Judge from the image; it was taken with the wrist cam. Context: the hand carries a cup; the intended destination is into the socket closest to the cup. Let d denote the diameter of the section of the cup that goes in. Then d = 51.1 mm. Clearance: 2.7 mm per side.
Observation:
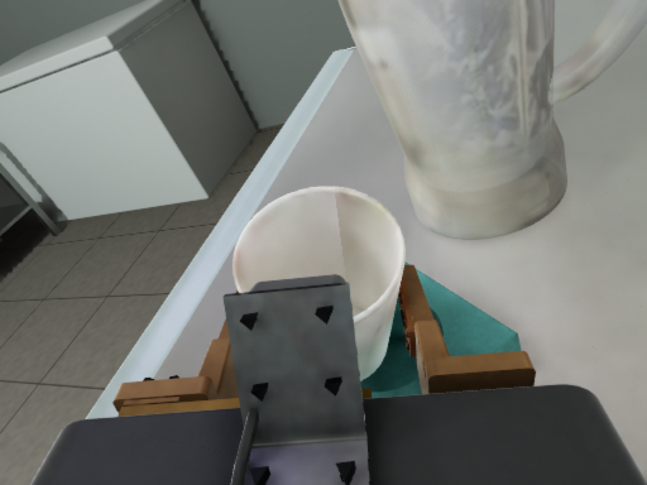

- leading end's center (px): (341, 340)
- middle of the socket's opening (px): (383, 340)
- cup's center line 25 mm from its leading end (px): (334, 317)
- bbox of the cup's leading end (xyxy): [295, 299, 387, 386]
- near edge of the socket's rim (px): (408, 384)
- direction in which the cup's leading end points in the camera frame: [0.14, 0.57, 0.81]
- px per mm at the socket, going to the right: 2.1
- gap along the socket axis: 9.5 mm
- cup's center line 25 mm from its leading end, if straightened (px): (322, 305)
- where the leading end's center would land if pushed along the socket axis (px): (347, 352)
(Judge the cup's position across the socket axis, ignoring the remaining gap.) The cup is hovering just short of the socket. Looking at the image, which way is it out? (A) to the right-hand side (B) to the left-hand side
B
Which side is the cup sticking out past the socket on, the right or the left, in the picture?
left
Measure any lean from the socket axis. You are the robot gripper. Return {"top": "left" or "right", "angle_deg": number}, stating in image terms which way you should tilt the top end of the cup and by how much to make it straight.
{"top": "left", "angle_deg": 7}
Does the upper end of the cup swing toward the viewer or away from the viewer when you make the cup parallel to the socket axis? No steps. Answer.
away
